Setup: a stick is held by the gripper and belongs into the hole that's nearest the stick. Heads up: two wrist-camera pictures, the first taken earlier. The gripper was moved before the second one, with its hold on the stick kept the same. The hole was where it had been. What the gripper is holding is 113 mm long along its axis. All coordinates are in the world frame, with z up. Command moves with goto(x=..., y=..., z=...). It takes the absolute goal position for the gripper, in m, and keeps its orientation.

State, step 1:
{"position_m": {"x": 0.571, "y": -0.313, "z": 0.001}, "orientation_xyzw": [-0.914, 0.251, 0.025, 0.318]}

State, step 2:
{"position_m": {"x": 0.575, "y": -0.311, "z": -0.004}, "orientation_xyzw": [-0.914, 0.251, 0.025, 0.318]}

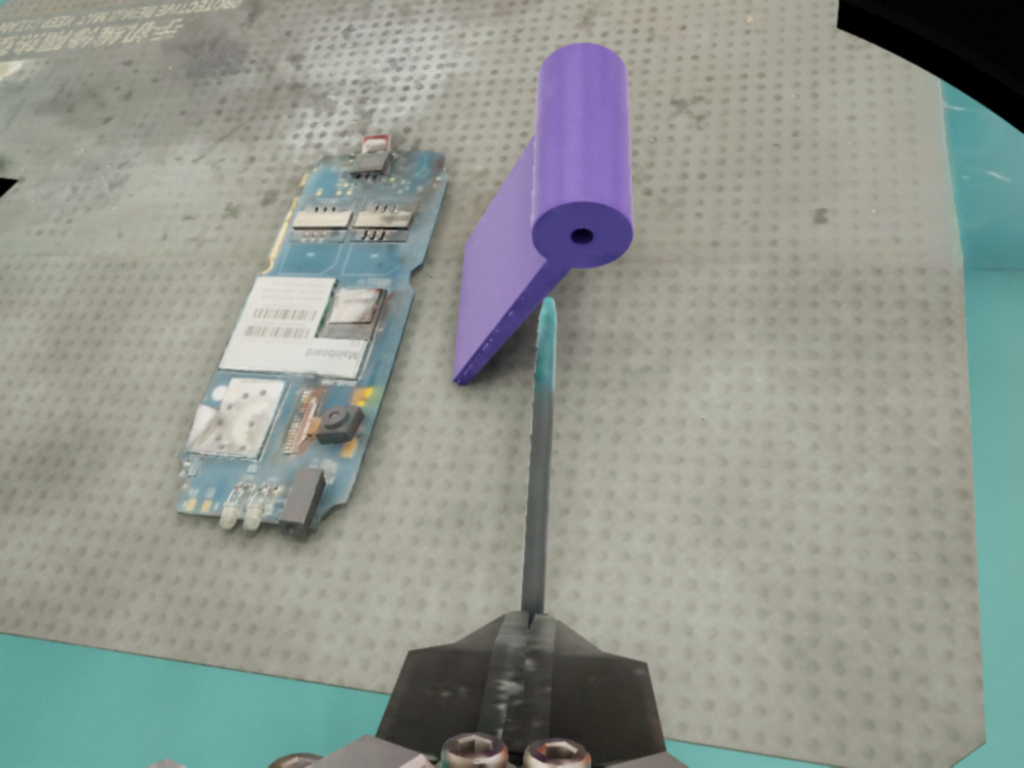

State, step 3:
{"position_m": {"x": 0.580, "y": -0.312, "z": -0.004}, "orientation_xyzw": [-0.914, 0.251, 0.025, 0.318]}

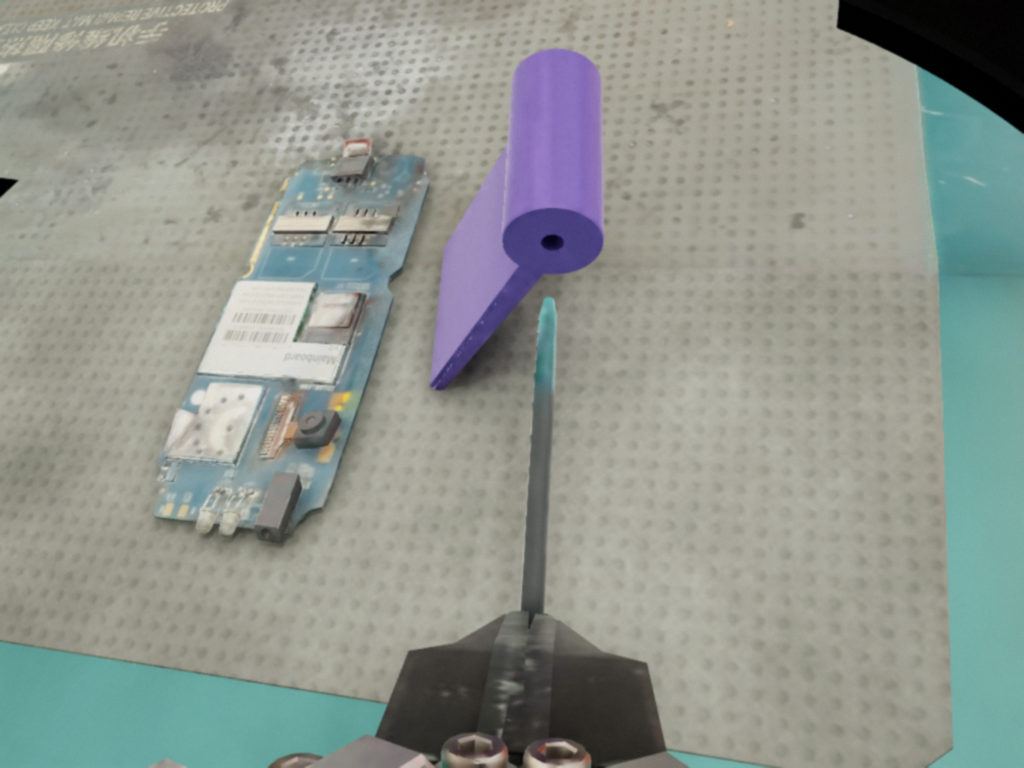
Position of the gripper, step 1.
{"x": 0.571, "y": -0.313, "z": 0.001}
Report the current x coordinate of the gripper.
0.580
